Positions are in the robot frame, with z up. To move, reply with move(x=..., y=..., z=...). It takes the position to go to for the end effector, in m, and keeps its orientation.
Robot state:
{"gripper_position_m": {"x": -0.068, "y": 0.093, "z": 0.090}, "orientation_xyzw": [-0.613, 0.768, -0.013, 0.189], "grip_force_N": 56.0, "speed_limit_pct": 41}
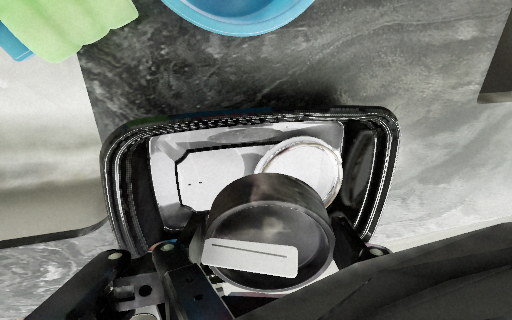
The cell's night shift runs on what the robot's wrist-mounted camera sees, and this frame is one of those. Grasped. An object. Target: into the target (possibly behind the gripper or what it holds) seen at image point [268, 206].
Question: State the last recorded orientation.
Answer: [-0.613, 0.768, -0.013, 0.189]
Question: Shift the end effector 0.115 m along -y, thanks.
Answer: move(x=-0.068, y=-0.022, z=0.090)
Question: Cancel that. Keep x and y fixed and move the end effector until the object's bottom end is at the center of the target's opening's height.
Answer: move(x=-0.068, y=0.093, z=0.058)
